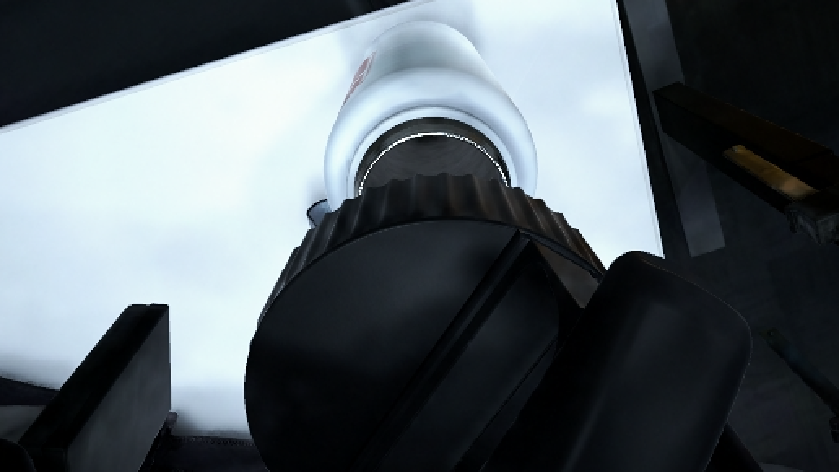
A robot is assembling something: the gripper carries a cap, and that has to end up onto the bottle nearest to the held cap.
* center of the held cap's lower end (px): (442, 330)
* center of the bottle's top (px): (433, 206)
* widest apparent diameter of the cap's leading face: 338 px
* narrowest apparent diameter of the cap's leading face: 293 px
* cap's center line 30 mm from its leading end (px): (449, 435)
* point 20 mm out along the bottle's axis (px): (435, 228)
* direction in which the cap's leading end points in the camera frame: [-0.01, -0.33, 0.94]
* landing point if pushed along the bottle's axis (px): (427, 165)
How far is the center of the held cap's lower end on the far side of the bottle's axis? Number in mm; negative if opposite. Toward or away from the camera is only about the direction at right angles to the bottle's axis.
-16.3
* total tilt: 0 deg
